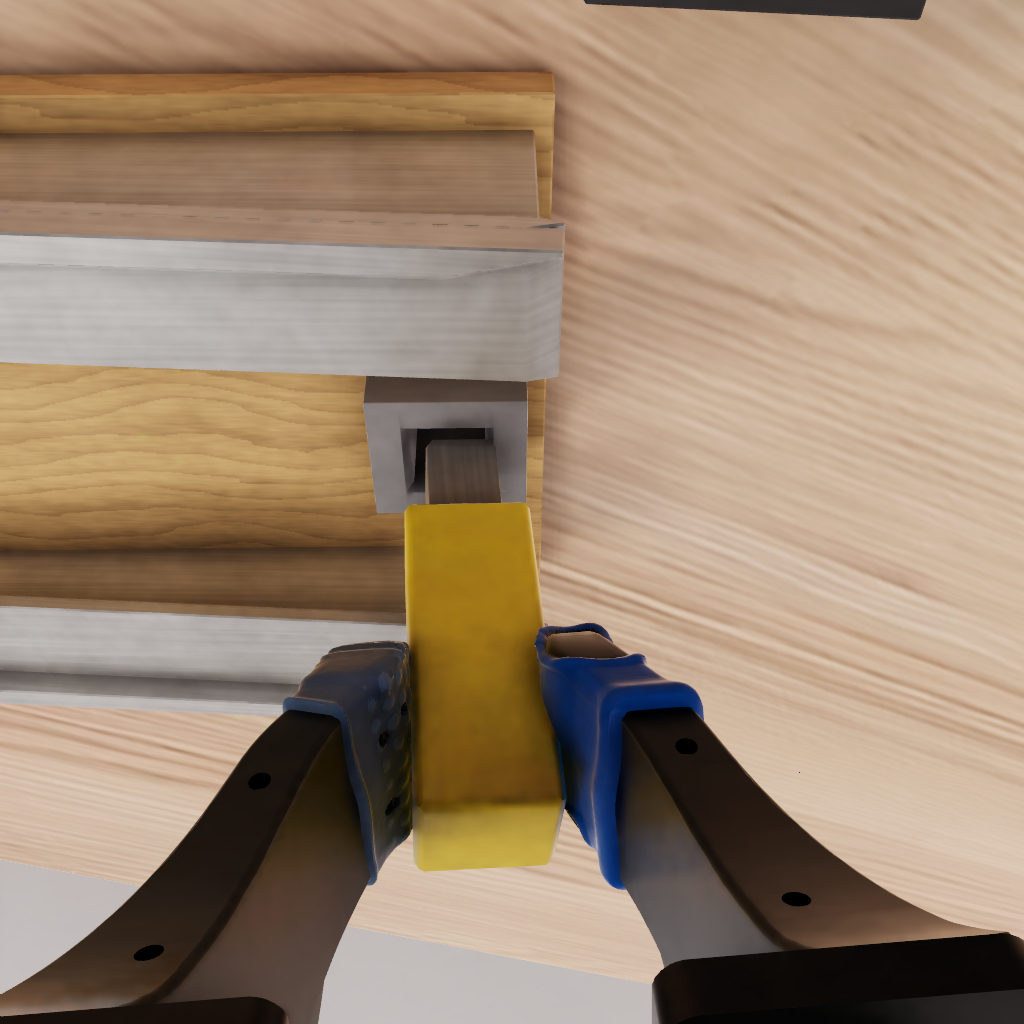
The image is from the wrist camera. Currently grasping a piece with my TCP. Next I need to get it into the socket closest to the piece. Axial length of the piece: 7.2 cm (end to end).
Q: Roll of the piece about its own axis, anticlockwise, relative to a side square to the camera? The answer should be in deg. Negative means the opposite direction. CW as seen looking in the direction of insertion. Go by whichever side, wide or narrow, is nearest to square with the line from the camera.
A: -5

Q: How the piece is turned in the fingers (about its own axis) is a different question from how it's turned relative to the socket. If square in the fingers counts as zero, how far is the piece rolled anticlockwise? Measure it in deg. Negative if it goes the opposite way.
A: -6

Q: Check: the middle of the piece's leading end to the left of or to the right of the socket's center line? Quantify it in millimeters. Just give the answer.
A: Right, 2 mm

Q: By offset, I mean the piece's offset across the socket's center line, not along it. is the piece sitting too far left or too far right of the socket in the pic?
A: too far right

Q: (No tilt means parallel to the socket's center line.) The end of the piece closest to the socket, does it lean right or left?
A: It leans left.

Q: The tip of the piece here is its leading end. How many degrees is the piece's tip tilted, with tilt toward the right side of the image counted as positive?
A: -4°

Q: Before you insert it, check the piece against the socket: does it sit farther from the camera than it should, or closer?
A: Closer

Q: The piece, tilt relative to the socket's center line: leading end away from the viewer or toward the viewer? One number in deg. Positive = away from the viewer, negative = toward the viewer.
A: -1

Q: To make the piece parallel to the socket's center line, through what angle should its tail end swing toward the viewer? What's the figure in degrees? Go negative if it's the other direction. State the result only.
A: +1

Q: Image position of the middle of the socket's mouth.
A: (448, 460)

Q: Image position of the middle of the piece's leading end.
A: (458, 458)

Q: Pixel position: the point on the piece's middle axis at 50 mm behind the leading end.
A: (477, 701)

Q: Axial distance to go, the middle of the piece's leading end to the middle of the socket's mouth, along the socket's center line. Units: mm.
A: 1 mm

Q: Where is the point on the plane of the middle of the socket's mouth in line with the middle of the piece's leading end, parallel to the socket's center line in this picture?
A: (459, 452)
